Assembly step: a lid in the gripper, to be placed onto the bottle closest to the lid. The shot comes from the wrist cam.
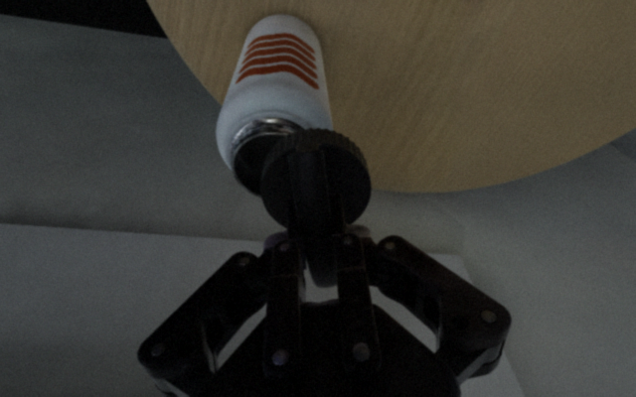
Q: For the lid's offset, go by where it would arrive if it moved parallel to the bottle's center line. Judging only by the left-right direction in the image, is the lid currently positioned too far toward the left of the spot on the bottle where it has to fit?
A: No
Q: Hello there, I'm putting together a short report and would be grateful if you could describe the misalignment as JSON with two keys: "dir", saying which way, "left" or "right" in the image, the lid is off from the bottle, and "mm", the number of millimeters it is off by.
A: {"dir": "right", "mm": 28.6}
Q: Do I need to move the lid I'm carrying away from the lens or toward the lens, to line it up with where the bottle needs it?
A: I need to move it away from the lens.
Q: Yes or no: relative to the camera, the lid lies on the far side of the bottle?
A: No
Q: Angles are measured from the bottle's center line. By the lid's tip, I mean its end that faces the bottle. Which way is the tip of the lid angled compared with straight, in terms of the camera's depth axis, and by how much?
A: Away from the camera, 5.7°
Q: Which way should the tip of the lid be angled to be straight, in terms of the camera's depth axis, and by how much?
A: Toward the camera, 5.7°
